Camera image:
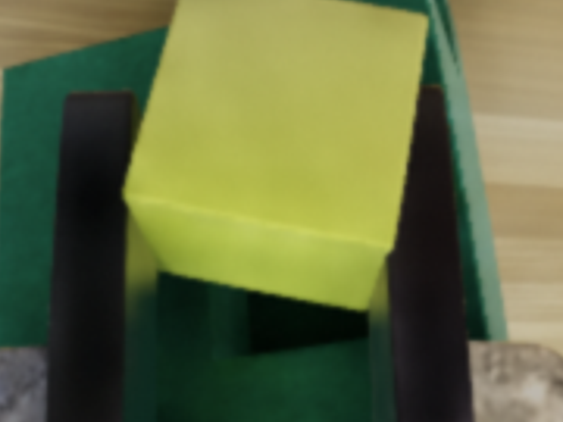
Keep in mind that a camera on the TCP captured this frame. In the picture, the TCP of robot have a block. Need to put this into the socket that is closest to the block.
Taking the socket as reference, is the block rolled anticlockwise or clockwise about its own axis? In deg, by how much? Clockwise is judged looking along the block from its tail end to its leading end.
16.6 degrees clockwise
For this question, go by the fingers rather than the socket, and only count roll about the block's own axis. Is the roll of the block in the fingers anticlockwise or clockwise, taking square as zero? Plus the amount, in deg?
12.3 degrees clockwise
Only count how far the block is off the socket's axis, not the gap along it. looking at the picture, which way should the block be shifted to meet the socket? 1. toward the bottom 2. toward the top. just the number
1
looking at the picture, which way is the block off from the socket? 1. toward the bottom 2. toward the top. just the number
2
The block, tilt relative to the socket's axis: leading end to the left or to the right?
left
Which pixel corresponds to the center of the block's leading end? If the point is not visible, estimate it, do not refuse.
(280, 193)
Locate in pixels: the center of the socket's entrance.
(303, 245)
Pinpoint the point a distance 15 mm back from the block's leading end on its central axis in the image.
(281, 145)
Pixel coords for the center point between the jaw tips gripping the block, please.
(255, 131)
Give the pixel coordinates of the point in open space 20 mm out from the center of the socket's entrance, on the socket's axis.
(250, 197)
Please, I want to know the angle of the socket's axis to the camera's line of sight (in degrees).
22.7
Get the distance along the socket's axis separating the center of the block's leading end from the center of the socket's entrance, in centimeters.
0.75
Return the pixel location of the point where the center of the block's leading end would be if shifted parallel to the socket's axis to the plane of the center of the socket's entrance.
(298, 211)
